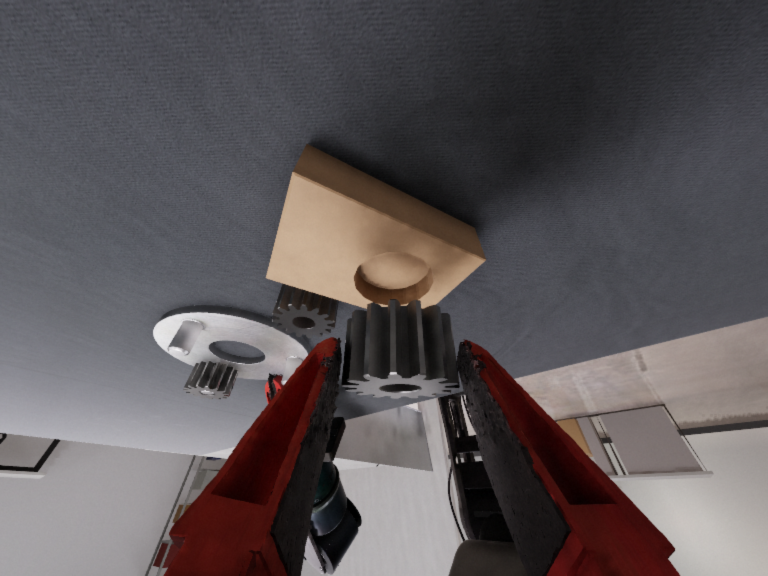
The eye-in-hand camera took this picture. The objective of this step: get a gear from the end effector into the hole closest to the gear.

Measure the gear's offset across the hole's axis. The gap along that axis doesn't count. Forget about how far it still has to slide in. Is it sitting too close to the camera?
Yes
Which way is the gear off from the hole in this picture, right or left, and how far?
Right, 2 mm
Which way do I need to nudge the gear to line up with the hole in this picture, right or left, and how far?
Left, 2 mm
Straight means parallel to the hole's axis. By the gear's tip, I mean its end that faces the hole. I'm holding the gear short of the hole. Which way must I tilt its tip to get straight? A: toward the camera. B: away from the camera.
B
